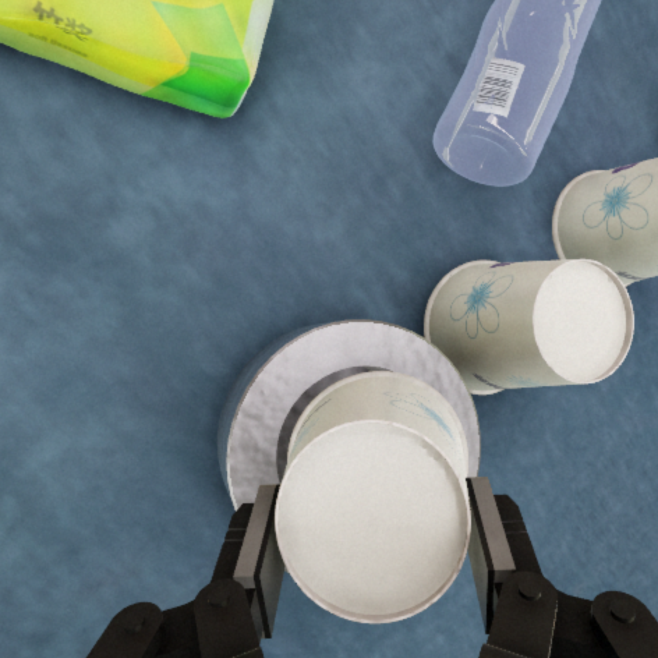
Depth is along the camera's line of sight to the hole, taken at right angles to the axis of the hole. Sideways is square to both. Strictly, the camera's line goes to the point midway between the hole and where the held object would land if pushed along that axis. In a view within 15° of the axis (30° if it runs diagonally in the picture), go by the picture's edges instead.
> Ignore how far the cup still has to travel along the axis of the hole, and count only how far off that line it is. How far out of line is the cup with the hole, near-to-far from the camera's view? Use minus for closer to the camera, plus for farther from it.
+2 mm
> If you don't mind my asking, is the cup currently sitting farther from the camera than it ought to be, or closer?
farther
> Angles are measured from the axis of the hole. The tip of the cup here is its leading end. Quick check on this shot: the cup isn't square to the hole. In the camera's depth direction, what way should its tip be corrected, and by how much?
Toward the camera, 19°
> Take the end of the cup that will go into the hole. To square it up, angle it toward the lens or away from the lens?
Toward the lens
